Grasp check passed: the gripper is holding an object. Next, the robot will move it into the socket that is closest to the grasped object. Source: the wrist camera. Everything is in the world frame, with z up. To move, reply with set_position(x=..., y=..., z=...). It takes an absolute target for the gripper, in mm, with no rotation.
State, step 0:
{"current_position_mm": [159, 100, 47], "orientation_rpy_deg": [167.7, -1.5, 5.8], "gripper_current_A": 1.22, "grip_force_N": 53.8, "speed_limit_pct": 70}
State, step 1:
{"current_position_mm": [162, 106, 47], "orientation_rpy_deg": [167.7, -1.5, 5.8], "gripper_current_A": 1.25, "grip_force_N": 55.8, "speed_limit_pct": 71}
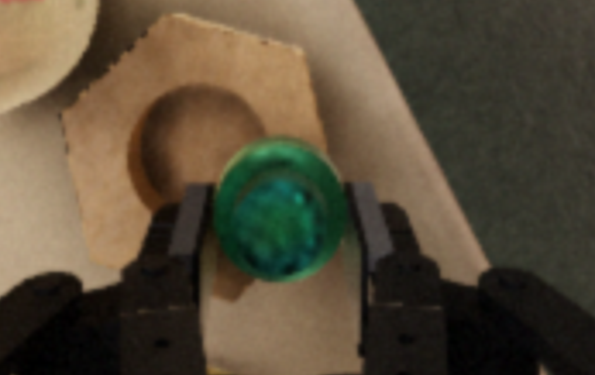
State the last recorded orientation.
[167.7, -1.5, 5.8]
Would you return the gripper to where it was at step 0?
set_position(x=159, y=100, z=47)
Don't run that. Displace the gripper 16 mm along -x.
set_position(x=146, y=106, z=47)
